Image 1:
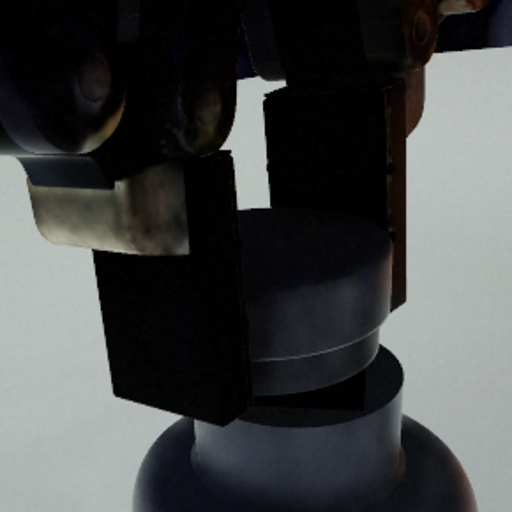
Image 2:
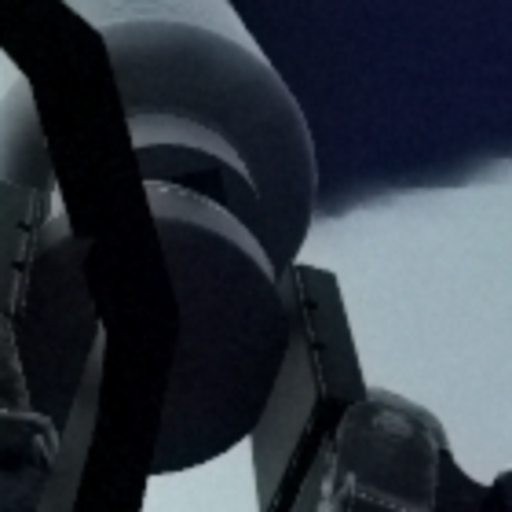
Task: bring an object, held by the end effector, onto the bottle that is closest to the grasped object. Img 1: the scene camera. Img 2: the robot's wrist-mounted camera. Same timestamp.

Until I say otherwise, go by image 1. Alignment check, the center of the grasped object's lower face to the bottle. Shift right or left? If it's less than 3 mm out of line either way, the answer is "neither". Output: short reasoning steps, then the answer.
Leading end at (258, 342), bottle at (293, 371)
Gap along the axis ≈ 2.6 mm
Pushed straight on, it lands at (258, 356)
Its miss has a component of 34.4 px left
Scale that way ≈ 6.47 px/mm
Offset = 34.4 / 6.47 = 5.3 mm
Answer: right

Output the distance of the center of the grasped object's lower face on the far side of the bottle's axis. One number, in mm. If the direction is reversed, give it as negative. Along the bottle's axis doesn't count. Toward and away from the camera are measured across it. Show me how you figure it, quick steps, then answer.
Image 1: leading end at (258, 342), bottle at (293, 371)
Image 2: leading end at (140, 299), bottle at (161, 249)
Let g be the gap along the axis, d the offset away from image 1's camera, and s the offset to the right in image 1
s ≈ -5.3 mm
In image 1 it looks 4.7 mm out along the axis: 0.86 g + 0.51 d + 0.01 s = 4.7
In image 2 it looks -4.6 mm across the axis (right is positive): -1.0 d - 0.07 s = -4.6
Solving: g = 2.6 mm, d = 5.0 mm
Answer: 5.0

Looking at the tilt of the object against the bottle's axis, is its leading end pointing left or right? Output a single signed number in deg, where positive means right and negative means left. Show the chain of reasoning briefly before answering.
Leading end at (258, 342)
10 mm back along its center line: (256, 285)
If it were straight, that would be at (256, 287)
The difference has a component of 0.0 px left
At about 6.56 px/mm, that's 0.0 / 6.56 = 0.0 mm
Its rear end leans asin(0.0 / 10) = 0° that way
Answer: 0

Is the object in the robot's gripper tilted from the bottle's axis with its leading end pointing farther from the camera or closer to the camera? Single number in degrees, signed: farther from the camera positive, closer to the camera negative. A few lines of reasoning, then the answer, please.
Leading end at (258, 342)
10 mm back along its center line: (256, 285)
If it were straight, that would be at (256, 287)
The difference has a component of 1.6 px farther from the camera
At about 2.7 px/mm, that's 1.6 / 2.7 = 0.6 mm
Its rear end leans asin(0.6 / 10) = 3° that way, so its leading end points closer to the camera
Answer: -3
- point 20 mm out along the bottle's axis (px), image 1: (292, 254)
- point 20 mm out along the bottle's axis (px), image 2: (175, 307)
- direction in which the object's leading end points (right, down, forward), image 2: [-0.04, -0.43, 0.90]
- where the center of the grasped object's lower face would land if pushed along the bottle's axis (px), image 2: (139, 291)
